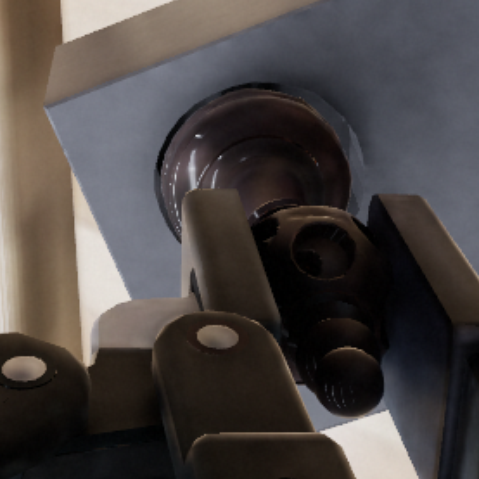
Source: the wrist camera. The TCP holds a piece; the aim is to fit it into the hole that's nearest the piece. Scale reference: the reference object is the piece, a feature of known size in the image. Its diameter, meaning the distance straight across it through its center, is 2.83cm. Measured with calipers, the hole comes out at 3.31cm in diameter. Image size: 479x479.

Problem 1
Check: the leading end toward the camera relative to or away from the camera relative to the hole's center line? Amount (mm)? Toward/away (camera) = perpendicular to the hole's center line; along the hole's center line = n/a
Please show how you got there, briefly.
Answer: Leading end at (251, 174), hole at (259, 180)
Gap along the axis ≈ 4.6 mm
Pushed straight in, it lands at (248, 162)
Its miss has a component of 19.4 px toward the camera
Scale that way ≈ 5.81 px/mm
Offset = 19.4 / 5.81 = 3.3 mm
=> Toward, 3.3 mm
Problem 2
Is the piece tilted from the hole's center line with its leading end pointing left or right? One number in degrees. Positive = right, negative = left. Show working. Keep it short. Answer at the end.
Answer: Leading end at (251, 174)
50 mm back along its center line: (324, 314)
If it were straight, that would be at (284, 337)
The difference has a component of 43.9 px right
At about 8.52 px/mm, that's 43.9 / 8.52 = 5.2 mm
Its tail end leans asin(5.2 / 50) = 6° that way, so its leading end points left
=> -6
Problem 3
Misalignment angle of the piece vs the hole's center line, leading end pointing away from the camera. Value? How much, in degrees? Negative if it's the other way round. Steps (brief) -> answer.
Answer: If it were straight, the piece would be seen about 23° from end-on
It's seen about 22° from end-on
Its tail end leans 23 - 22 = 1° toward the camera, so its leading end points away from the camera
=> 1
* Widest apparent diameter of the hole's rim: 212 px
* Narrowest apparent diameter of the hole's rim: 190 px
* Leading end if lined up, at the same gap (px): (261, 192)
